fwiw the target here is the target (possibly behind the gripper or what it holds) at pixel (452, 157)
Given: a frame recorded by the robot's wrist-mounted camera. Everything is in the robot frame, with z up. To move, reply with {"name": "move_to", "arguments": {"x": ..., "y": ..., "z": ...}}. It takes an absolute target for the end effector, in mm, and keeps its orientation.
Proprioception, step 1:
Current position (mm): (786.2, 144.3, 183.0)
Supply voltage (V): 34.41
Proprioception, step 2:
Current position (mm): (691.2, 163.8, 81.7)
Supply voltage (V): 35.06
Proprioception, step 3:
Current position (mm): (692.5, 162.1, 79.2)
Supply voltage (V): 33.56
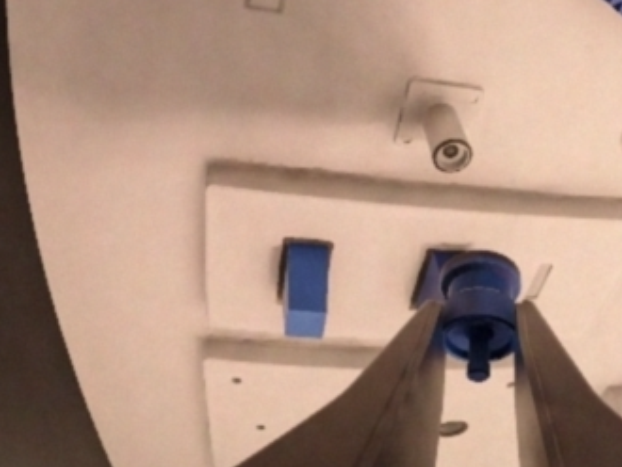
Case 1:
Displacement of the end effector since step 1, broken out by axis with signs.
(-93.7, 17.8, -103.8)
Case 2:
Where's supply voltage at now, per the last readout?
33.56 V
